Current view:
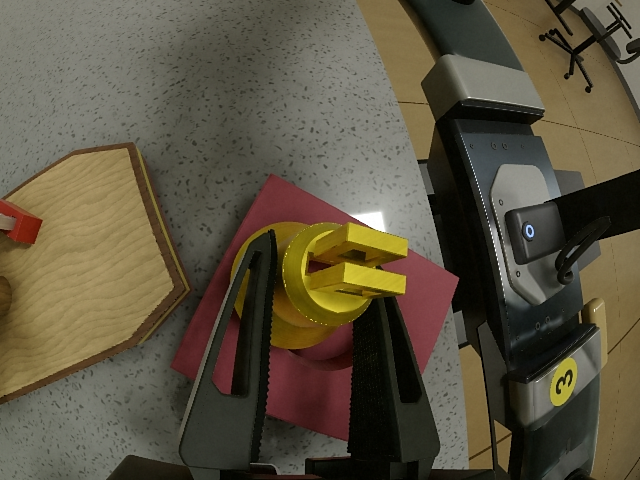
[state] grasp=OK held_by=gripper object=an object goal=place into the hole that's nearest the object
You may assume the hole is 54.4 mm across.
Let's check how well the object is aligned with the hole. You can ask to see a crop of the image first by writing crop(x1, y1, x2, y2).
crop(140, 130, 450, 440)
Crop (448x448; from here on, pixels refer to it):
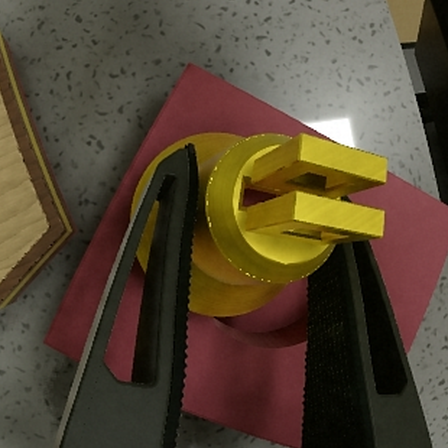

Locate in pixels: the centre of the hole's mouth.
(278, 264)

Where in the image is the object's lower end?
(224, 223)

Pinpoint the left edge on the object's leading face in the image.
(130, 218)

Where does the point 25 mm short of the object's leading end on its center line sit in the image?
(258, 212)

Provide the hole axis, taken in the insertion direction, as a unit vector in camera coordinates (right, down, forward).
[-0.22, 0.17, 0.96]

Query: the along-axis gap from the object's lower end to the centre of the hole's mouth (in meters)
0.010

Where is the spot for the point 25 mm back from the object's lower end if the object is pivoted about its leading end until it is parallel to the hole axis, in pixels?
(239, 219)

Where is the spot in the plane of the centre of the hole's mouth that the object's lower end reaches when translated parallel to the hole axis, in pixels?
(219, 223)

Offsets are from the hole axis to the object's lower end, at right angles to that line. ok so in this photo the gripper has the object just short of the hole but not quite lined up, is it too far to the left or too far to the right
too far to the left

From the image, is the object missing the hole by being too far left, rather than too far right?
Yes

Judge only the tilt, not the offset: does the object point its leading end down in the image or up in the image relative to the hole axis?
Down

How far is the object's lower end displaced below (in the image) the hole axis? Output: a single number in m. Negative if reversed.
-0.013

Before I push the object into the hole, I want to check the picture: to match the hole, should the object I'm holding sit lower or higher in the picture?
lower
